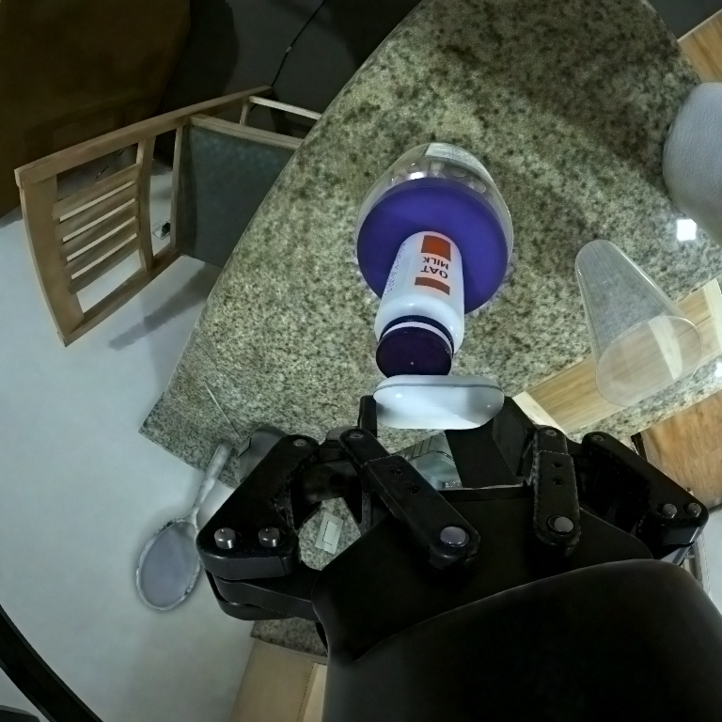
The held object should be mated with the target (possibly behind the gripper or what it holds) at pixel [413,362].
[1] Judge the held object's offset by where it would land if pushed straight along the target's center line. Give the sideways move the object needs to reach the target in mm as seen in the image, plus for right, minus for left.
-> -13 mm
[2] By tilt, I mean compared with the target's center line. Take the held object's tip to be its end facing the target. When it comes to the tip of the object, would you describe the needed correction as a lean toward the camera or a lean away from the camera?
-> Away
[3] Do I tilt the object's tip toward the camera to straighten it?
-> No.
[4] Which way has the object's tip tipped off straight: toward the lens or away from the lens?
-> Toward the lens, by 24°.
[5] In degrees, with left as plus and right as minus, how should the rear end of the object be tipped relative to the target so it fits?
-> +8°
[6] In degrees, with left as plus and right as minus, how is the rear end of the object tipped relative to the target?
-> -8°
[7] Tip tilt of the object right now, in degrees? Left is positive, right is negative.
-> +8°
